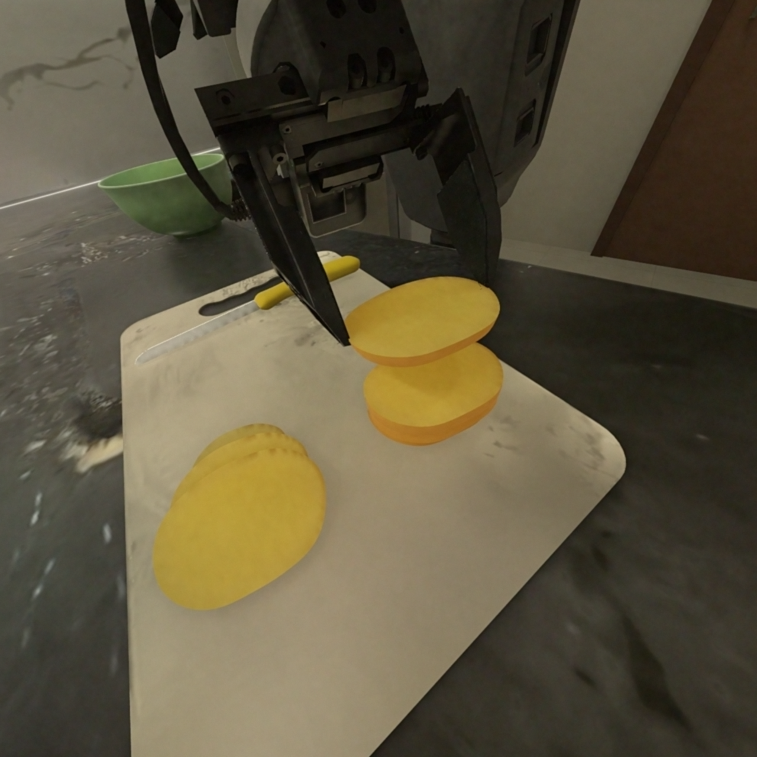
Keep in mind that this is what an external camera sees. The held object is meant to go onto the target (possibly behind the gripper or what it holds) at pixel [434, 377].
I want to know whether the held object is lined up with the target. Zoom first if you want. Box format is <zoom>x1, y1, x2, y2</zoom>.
<zoom>290, 170, 550, 430</zoom>
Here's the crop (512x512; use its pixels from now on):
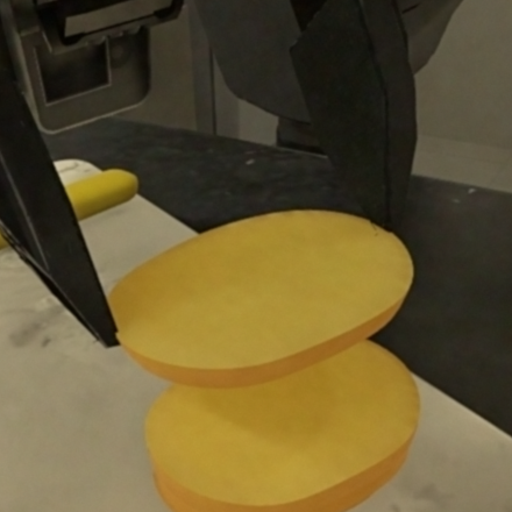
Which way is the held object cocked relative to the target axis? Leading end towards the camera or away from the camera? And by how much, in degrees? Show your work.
Leading end at x=259, y=300
10 mm back along its center line: x=258, y=263
If it were straight, that would be at x=259, y=263
The difference has a component of 0.7 px away from the camera
At about 2.61 px/mm, that's 0.7 / 2.61 = 0.3 mm
Its rear end leans asin(0.3 / 10) = 2° that way, so its leading end points towards the camera
So: Towards, 2°
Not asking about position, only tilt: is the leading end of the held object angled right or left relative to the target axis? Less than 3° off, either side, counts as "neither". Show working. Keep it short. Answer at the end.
Leading end at x=259, y=300
10 mm back along its center line: x=258, y=263
If it were straight, that would be at x=259, y=263
The difference has a component of 0.7 px left
At about 4.55 px/mm, that's 0.7 / 4.55 = 0.2 mm
Its rear end leans asin(0.2 / 10) = 1° that way, so its leading end points right
So: neither
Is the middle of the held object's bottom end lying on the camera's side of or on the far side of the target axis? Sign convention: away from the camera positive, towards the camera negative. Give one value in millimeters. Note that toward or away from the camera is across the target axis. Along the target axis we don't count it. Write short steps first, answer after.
Leading end at x=259, y=300, target at x=285, y=409
Gap along the axis ≈ 26.2 mm
Pushed straight on, it lands at x=257, y=377
Its miss has a component of 30.8 px away from the camera
Scale that way ≈ 2.77 px/mm
Offset = 30.8 / 2.77 = 11.1 mm
So: +11.1
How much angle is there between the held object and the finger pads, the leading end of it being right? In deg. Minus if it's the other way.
-2
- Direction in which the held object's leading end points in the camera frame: [0.12, 0.68, 0.73]
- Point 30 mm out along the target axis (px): x=291, y=318
